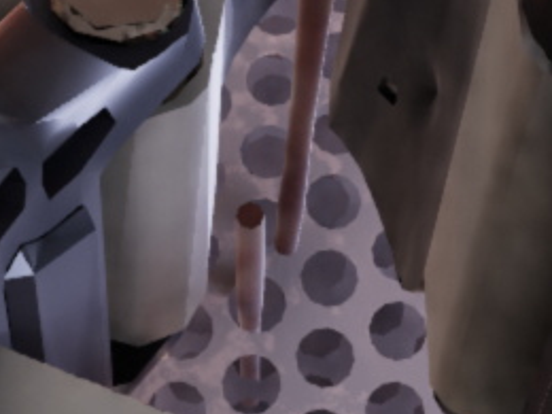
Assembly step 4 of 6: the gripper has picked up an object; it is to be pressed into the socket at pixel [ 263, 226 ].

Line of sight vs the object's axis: 20°
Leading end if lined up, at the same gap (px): (263,220)

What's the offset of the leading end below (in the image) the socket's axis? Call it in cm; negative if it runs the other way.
+0.3

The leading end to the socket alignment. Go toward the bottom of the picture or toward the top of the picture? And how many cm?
0.3 cm up

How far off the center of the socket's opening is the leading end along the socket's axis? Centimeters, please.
Can't tell exactly when looking along the axis: probably 0 to 1.1 cm. A look from the side would help.
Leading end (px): (286,244)
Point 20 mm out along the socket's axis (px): (264,188)

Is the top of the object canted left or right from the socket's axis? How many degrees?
1° right

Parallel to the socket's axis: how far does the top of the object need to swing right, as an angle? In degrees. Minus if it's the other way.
-1
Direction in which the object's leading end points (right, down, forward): [-0.05, 0.51, 0.86]
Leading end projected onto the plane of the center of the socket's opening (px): (285,250)
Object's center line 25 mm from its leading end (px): (294,175)

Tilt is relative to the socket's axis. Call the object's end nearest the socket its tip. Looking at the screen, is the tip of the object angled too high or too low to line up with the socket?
Too low

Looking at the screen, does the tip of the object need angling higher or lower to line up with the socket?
Higher
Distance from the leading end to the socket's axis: 0.5 cm
